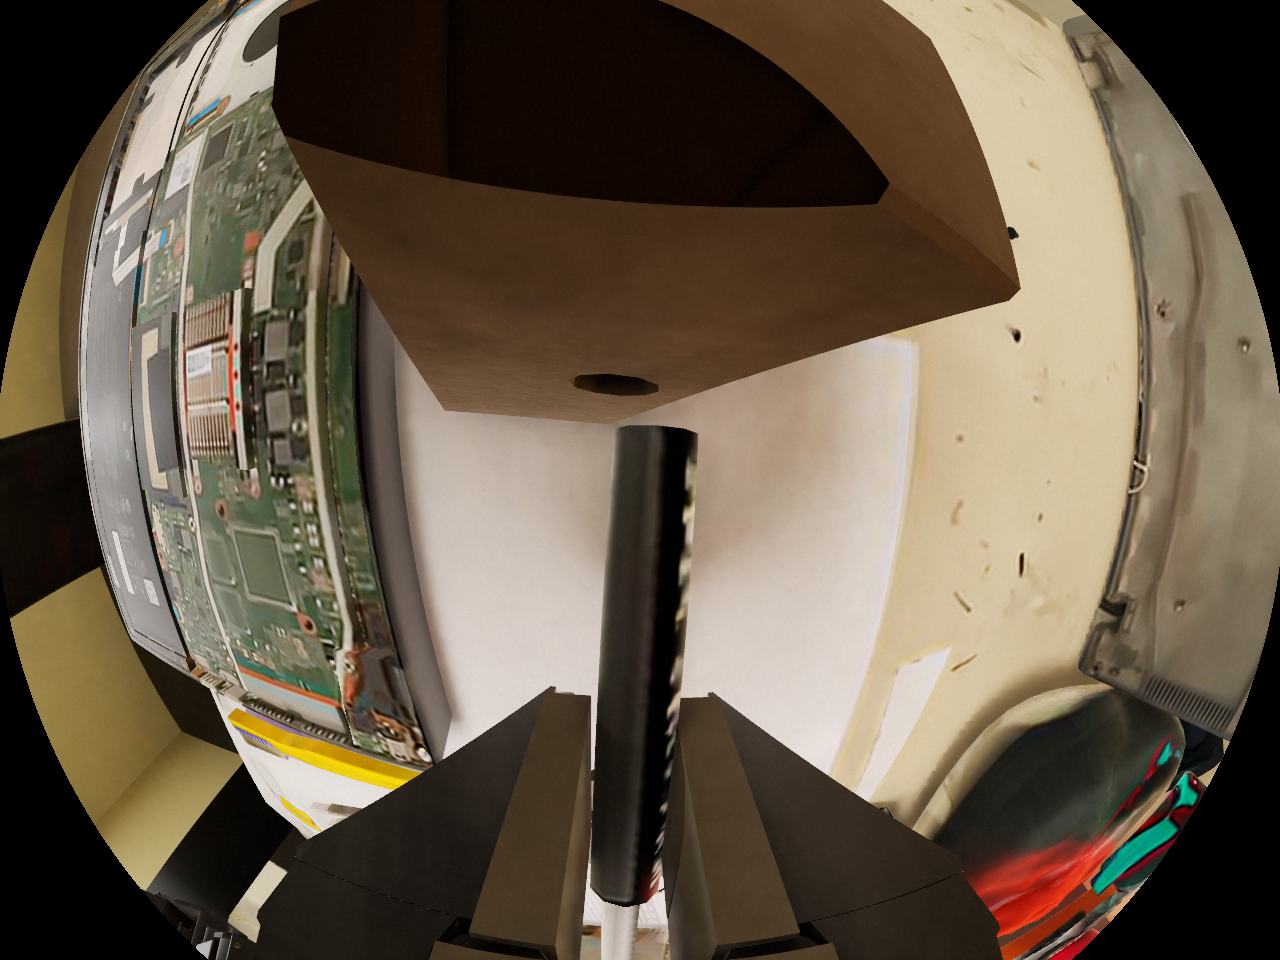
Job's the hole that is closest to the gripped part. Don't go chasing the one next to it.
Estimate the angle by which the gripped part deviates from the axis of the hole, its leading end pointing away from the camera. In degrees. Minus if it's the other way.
-1
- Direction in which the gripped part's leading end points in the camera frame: [0.06, -1.00, -0.02]
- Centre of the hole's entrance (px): (615, 385)
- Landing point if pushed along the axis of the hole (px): (660, 388)
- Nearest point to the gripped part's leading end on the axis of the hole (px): (612, 428)

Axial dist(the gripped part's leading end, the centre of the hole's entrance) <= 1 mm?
No
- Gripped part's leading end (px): (657, 430)
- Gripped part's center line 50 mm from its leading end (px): (632, 801)
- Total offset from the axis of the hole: 5.1 mm
